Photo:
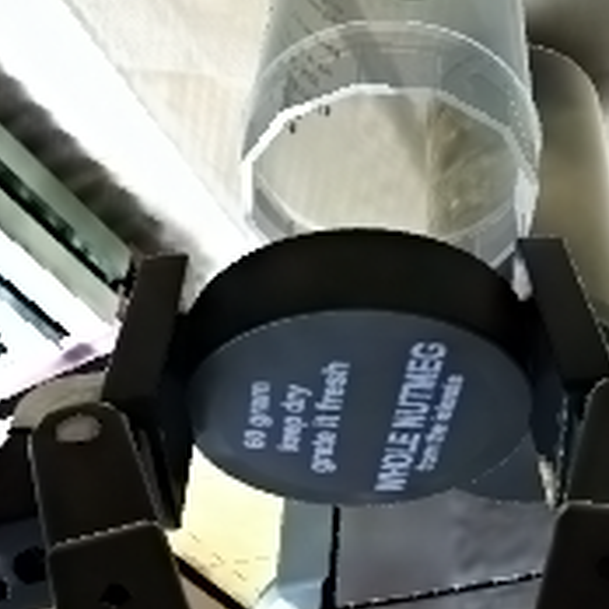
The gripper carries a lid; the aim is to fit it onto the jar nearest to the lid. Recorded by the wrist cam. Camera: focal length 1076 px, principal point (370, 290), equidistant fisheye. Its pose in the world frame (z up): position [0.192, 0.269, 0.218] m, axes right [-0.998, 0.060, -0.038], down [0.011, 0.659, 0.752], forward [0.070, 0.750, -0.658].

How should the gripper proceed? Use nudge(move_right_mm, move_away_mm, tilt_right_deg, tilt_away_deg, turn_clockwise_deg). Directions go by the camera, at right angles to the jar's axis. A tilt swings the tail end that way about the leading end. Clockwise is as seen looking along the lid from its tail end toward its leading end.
nudge(3.6, -13.5, -4, -1, 0)
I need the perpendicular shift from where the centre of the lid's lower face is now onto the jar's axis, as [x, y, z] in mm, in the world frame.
[-4.8, -13.1, 0.0]
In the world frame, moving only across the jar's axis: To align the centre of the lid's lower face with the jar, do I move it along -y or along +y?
-y
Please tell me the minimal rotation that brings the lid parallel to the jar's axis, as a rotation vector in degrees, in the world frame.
[1, 4, 0]
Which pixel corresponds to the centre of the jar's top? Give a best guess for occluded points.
(388, 202)
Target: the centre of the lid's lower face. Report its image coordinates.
(357, 345)
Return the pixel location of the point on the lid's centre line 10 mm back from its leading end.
(359, 402)
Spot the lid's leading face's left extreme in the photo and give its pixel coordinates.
(185, 345)
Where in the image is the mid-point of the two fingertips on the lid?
(354, 292)
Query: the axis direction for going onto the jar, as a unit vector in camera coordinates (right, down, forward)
[0.04, -0.75, 0.66]
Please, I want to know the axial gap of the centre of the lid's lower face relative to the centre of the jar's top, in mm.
16.4
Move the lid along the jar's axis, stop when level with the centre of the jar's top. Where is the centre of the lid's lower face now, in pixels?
(362, 262)
